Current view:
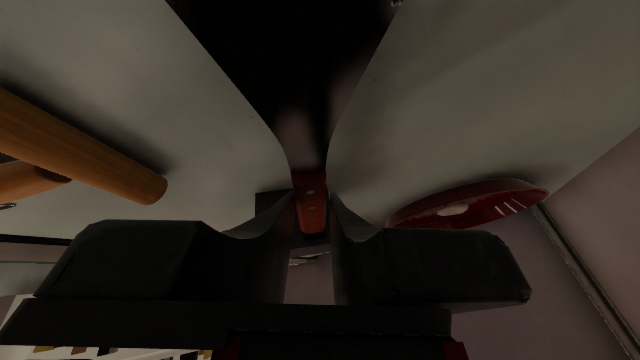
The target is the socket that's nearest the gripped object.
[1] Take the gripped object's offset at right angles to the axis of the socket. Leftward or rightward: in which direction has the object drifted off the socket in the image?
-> Leftward

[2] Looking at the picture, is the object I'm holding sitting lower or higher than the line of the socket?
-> higher

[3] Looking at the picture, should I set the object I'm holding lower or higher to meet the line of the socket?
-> lower

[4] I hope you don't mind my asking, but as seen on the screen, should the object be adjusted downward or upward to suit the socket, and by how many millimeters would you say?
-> Downward, 2.9 mm
